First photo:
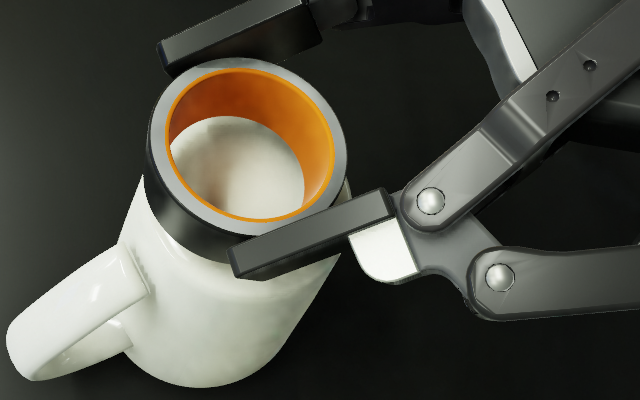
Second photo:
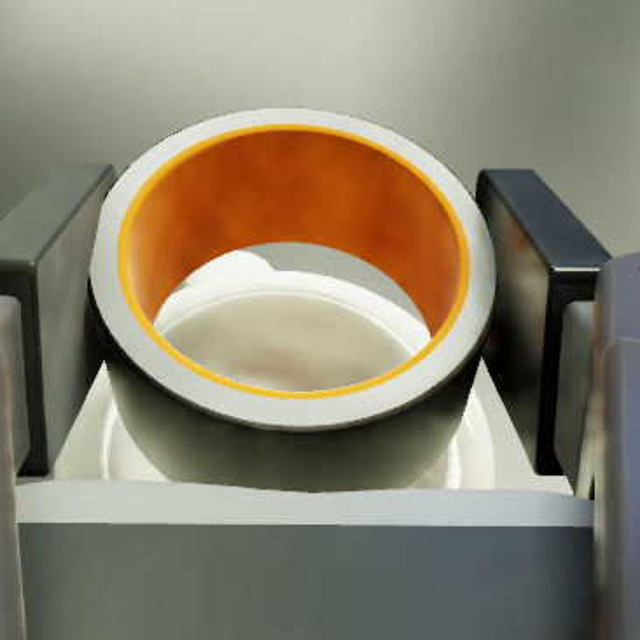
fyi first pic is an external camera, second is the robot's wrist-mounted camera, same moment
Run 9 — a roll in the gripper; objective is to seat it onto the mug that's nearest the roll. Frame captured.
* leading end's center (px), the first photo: (235, 179)
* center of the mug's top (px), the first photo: (254, 191)
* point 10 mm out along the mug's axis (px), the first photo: (262, 176)
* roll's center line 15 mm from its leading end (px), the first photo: (246, 153)
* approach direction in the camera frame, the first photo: [-0.30, 0.39, 0.87]
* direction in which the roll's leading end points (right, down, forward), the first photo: [-0.30, 0.39, 0.87]
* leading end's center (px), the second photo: (292, 354)
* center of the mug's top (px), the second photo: (279, 436)
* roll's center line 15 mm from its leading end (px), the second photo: (298, 287)
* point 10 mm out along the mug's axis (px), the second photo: (282, 399)
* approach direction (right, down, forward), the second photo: [-0.07, 0.64, 0.76]
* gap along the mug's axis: 9.2 mm
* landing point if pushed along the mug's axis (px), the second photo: (288, 390)
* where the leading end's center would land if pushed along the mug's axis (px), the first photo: (229, 193)
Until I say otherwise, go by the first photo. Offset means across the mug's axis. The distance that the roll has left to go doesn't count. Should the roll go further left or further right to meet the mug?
right
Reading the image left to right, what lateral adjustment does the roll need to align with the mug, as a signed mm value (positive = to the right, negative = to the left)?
+6.0 mm
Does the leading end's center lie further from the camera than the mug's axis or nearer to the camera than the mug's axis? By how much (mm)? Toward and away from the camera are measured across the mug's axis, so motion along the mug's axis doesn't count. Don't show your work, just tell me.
3.9 mm nearer
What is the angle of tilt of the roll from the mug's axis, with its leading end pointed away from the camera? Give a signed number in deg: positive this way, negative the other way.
0
